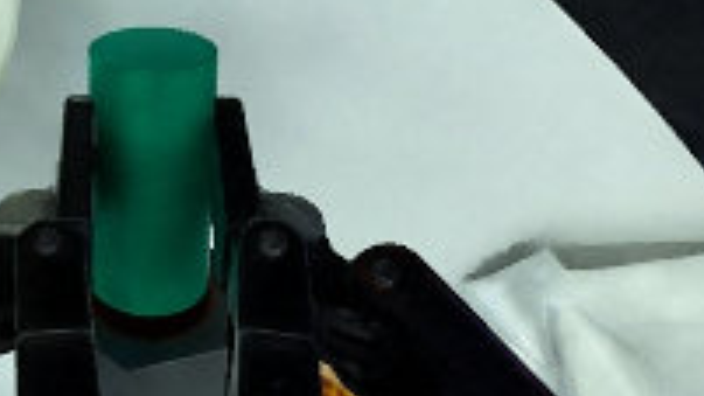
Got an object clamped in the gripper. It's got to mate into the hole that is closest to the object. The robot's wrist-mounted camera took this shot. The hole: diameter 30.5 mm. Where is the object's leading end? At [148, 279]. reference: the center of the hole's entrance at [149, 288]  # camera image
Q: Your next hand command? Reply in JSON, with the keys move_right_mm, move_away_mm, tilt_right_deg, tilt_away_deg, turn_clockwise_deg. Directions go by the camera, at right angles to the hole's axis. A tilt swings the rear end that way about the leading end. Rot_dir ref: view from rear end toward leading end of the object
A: {"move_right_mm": 0.3, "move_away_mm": 0.6, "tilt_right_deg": 1, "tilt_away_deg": -9, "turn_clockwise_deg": 0}
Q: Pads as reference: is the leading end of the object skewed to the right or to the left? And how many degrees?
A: 0°
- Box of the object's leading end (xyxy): [90, 245, 207, 317]
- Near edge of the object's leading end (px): [146, 317]
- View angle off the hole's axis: 44°
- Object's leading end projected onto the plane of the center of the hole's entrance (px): [148, 289]
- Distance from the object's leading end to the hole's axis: 0.7 mm
